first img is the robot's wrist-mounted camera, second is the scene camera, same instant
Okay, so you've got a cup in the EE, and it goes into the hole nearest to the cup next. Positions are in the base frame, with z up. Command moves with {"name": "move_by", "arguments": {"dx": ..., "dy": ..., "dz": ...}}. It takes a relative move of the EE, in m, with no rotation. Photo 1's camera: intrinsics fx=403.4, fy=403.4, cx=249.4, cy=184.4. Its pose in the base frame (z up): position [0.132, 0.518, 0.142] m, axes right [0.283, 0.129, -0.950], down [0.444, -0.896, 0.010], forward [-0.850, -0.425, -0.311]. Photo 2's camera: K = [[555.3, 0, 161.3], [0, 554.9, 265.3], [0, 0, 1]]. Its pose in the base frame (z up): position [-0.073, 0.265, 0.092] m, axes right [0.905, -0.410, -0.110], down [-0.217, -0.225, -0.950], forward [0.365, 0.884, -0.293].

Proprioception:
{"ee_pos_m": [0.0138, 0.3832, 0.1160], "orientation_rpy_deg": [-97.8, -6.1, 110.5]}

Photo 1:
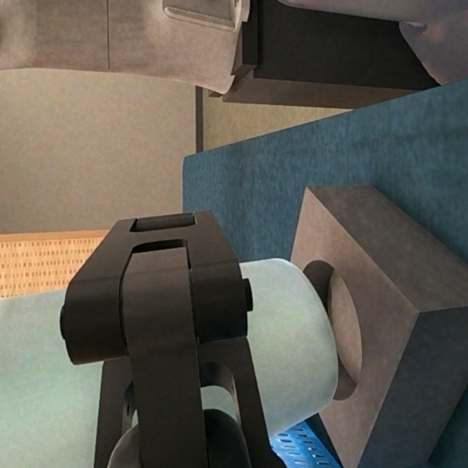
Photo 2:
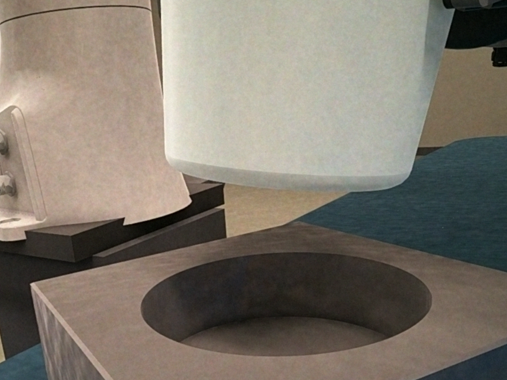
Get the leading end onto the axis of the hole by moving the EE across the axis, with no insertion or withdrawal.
{"name": "move_by", "arguments": {"dx": -0.0160, "dy": -0.0187, "dz": 0.0000}}
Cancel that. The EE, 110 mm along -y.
{"name": "move_by", "arguments": {"dx": 0.0000, "dy": -0.1100, "dz": 0.0000}}
